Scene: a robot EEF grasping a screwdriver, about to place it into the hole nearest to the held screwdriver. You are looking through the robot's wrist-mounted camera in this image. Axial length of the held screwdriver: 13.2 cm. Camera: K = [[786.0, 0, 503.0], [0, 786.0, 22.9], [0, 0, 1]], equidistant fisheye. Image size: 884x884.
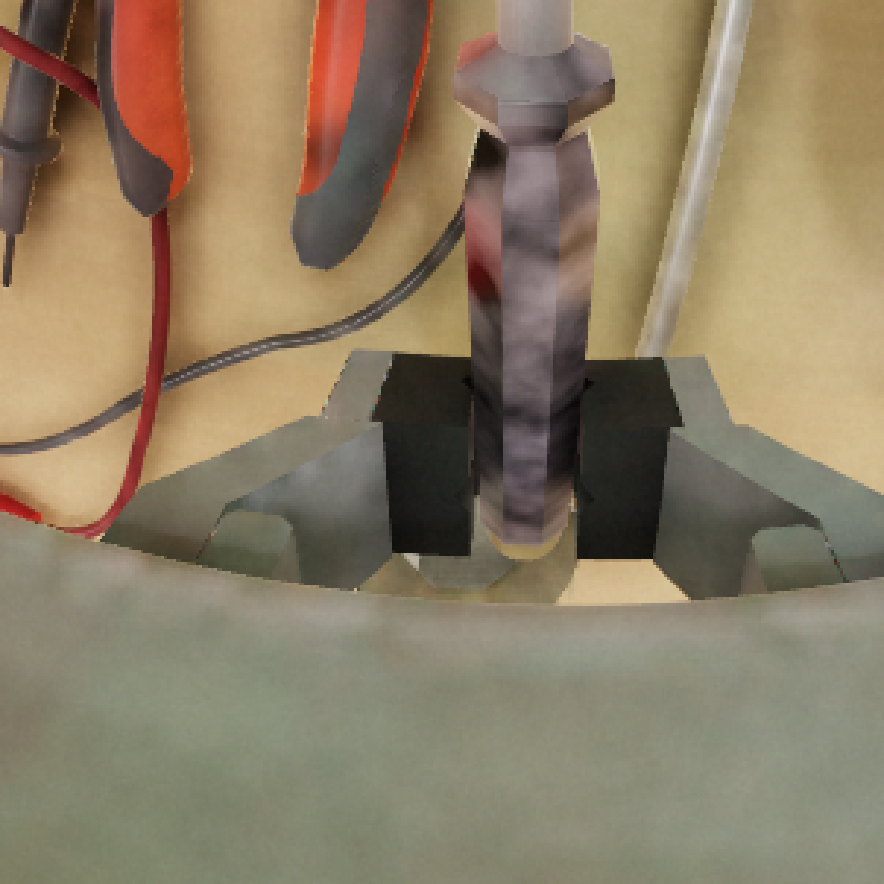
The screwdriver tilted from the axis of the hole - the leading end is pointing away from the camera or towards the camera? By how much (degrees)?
3 degrees towards
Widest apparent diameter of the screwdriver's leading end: 74 px
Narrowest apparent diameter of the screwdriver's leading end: 61 px
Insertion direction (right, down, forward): [0.01, 0.88, 0.48]
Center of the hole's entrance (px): (462, 538)
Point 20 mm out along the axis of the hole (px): (453, 476)
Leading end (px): (524, 531)
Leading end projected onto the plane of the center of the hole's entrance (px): (524, 544)
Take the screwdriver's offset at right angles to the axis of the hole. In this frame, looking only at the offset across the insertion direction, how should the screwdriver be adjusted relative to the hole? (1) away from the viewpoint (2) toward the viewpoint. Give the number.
1
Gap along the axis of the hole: 4.6 mm
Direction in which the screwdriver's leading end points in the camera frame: [0.01, 0.90, 0.43]
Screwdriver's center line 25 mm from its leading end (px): (527, 433)
